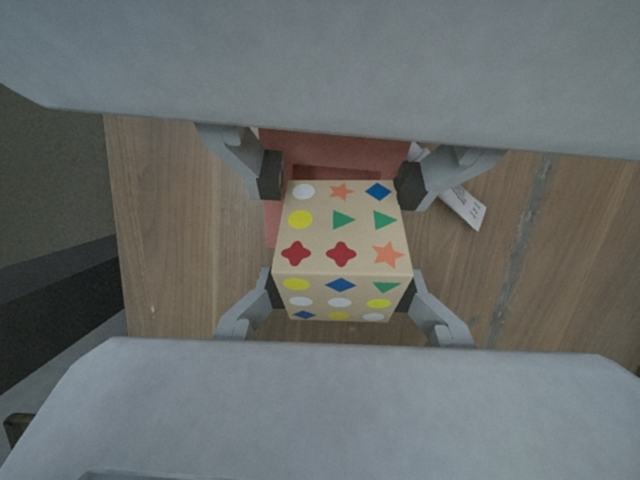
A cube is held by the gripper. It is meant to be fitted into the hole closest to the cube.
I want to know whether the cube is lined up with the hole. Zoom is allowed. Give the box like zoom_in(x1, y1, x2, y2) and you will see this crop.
zoom_in(190, 80, 490, 380)
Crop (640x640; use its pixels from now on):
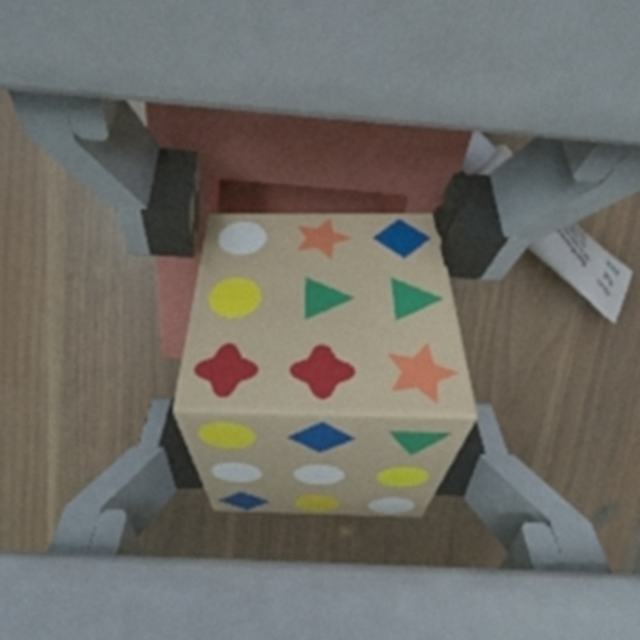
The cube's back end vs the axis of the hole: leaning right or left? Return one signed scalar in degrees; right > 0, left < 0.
-4
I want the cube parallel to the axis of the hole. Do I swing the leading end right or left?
left
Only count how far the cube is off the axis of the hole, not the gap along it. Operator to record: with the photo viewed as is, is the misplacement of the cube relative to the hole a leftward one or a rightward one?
Rightward
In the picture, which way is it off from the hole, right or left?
right
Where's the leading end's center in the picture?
(318, 288)
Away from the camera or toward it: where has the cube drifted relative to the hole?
Toward it
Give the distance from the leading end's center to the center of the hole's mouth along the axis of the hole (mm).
20.2
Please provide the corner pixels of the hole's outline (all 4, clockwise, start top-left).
(211, 177), (409, 195), (368, 342), (209, 331)
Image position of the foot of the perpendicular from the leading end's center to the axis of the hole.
(302, 308)
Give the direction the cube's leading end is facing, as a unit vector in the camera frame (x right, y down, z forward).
[0.05, -0.80, 0.59]
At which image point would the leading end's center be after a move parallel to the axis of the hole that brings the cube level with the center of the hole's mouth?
(314, 251)
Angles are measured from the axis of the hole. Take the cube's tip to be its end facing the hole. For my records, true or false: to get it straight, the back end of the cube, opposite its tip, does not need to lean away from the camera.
True
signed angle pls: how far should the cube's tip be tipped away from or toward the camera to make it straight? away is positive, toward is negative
+12°
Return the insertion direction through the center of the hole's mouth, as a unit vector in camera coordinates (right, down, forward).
[0.00, -0.66, 0.75]
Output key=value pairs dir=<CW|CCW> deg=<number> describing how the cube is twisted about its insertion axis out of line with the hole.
dir=CCW deg=8
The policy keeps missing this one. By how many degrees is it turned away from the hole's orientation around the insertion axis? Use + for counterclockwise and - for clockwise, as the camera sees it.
8°
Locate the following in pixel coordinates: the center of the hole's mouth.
(299, 270)
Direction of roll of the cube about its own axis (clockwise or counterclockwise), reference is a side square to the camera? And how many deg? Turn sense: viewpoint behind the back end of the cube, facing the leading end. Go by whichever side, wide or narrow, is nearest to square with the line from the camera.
1° clockwise
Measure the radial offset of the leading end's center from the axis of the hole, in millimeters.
8.4
